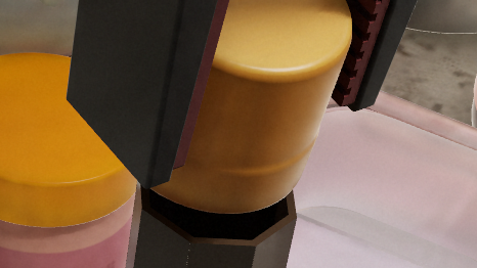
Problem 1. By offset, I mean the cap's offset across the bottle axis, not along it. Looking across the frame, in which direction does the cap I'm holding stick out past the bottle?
To the left.

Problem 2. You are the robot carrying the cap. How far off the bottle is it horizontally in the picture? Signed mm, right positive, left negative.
-2.7 mm

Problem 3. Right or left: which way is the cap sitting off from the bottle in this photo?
left

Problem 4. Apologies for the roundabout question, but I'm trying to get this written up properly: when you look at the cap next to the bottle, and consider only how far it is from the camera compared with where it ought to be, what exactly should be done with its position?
Move it closer to the camera

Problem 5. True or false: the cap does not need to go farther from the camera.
True

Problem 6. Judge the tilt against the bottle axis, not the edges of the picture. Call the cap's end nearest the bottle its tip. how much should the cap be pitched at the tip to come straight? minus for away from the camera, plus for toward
+4°

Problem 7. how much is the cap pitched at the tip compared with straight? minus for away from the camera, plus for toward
-4°

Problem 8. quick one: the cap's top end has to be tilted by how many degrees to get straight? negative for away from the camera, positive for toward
-4°

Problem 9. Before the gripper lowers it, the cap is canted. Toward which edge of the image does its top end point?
Right

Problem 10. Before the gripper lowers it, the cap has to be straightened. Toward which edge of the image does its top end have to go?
Left
